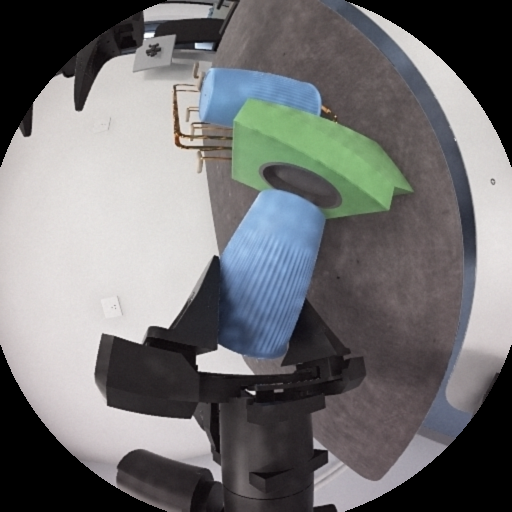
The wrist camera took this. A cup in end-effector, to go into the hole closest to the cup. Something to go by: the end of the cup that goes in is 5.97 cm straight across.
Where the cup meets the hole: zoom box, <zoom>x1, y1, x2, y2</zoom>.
<zoom>90, 80, 380, 370</zoom>
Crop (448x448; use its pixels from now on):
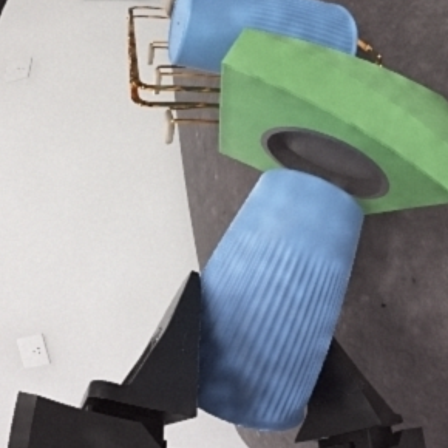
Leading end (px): (312, 196)
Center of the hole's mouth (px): (323, 166)
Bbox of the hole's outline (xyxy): [267, 131, 382, 195]
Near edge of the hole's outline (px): (333, 141)
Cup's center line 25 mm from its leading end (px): (294, 239)
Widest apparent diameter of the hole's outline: 124 px
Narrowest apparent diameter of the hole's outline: 46 px
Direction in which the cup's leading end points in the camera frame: [0.40, -0.92, 0.02]
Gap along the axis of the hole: 15.3 mm
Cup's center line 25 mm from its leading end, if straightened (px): (294, 239)
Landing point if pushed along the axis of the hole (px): (323, 171)

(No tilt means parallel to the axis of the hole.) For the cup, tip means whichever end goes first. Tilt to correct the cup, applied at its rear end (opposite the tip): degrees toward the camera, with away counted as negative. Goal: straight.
-4°

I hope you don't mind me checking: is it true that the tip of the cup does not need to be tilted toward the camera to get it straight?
No

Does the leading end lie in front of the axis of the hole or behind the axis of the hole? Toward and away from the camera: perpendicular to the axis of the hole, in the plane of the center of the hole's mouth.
Behind

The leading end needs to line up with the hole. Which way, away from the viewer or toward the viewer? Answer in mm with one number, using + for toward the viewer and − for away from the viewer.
6.8
